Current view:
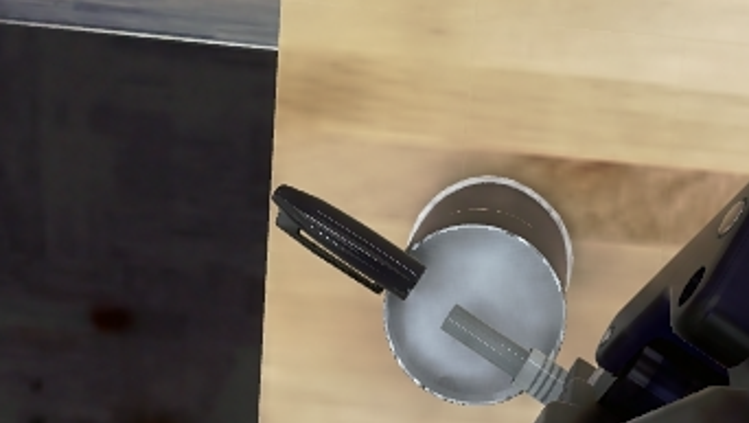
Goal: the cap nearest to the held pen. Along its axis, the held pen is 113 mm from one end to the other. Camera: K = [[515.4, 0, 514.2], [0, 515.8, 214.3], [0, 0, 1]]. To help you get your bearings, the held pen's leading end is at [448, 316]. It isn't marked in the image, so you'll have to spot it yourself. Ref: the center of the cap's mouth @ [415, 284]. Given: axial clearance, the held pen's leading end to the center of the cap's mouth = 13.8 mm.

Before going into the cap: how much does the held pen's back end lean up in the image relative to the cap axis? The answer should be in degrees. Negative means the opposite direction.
0
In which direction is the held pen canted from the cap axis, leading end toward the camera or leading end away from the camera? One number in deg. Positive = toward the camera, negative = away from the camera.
-9
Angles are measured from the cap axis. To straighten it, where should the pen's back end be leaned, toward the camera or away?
It should be leaned away from the camera.
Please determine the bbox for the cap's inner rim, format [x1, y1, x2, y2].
[406, 270, 425, 297]
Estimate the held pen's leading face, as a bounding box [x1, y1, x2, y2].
[440, 303, 457, 328]
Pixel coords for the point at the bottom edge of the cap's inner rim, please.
[406, 298]
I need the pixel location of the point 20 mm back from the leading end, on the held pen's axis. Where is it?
[503, 352]
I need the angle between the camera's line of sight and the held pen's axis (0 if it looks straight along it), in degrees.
85°
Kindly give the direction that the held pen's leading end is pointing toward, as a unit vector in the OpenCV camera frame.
[-0.84, -0.54, 0.09]
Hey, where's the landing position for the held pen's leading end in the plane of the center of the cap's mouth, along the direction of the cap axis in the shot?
[410, 290]
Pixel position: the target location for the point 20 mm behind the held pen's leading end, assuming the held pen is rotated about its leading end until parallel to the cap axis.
[502, 352]
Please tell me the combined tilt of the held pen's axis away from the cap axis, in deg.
9°
